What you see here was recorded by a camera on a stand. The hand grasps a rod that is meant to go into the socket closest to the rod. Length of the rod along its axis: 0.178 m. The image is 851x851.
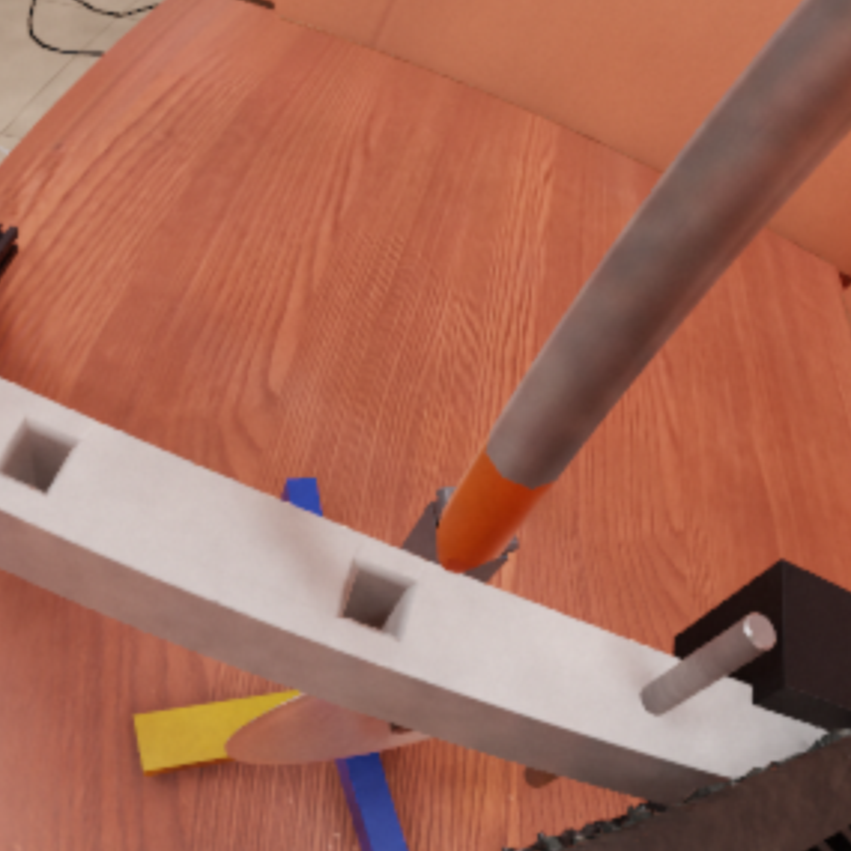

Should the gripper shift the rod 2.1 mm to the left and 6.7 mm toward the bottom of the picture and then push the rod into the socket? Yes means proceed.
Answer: No. That move goes the wrong way. Move the rod 2.1 mm to the left and 6.7 mm toward the top of the picture. Then push it straight in.
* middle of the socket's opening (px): [377, 598]
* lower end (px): [453, 560]
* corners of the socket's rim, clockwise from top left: [357, 562], [412, 583], [398, 635], [340, 614]
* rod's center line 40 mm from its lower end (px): [771, 129]
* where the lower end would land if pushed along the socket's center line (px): [383, 663]
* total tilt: 2°
